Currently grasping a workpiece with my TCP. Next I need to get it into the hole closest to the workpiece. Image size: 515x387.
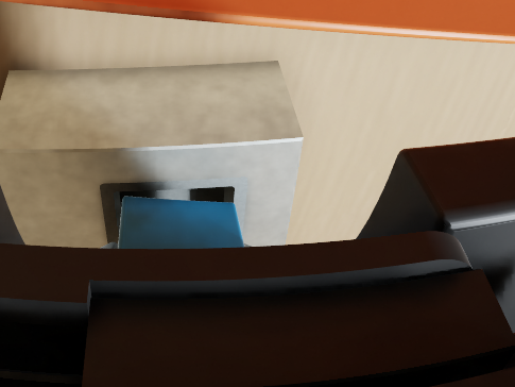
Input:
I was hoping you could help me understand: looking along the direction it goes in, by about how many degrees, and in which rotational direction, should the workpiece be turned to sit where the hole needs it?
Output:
6.9° counterclockwise
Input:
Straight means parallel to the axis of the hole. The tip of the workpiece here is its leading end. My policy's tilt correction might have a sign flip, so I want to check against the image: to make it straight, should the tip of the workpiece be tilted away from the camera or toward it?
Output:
The tip should be tilted toward the camera.
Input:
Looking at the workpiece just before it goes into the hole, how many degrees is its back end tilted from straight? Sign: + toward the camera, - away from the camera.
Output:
+17.2°
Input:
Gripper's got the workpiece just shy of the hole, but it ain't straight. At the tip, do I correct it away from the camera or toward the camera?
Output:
Toward
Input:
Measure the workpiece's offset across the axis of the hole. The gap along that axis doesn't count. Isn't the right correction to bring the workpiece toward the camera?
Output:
No
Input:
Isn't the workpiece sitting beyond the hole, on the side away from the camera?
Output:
No
